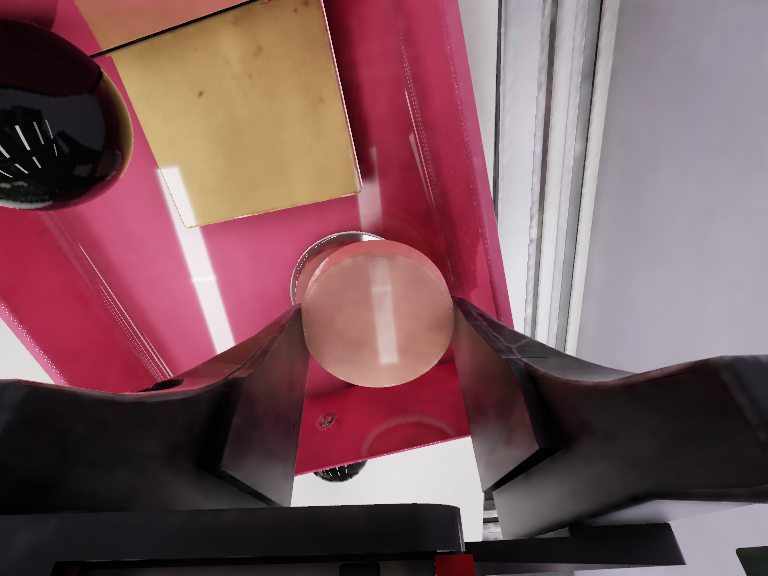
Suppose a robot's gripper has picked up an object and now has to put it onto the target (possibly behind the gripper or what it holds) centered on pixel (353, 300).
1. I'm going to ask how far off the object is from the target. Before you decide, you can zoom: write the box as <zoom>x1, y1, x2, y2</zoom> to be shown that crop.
<zoom>240, 180, 520, 460</zoom>
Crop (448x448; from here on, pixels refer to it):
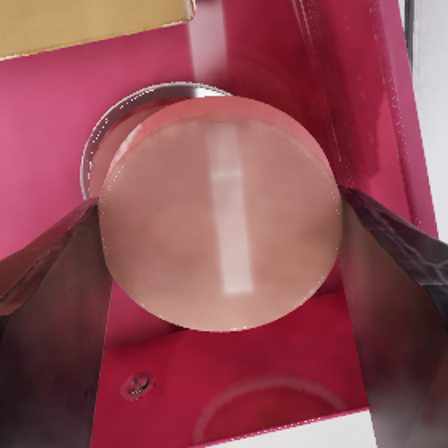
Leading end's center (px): [220, 206]
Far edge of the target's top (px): [180, 271]
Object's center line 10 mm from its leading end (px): [220, 226]
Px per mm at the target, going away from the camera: 3.4
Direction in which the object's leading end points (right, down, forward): [-0.02, -0.40, 0.91]
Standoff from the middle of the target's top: 12 mm
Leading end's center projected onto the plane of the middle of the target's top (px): [219, 185]
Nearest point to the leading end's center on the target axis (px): [180, 213]

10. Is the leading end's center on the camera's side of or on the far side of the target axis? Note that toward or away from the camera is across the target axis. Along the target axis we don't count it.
Camera's side

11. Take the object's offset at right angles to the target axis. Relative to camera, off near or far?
Near

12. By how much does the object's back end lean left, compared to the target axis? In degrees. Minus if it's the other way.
+1

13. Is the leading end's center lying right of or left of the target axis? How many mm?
Right, 10 mm
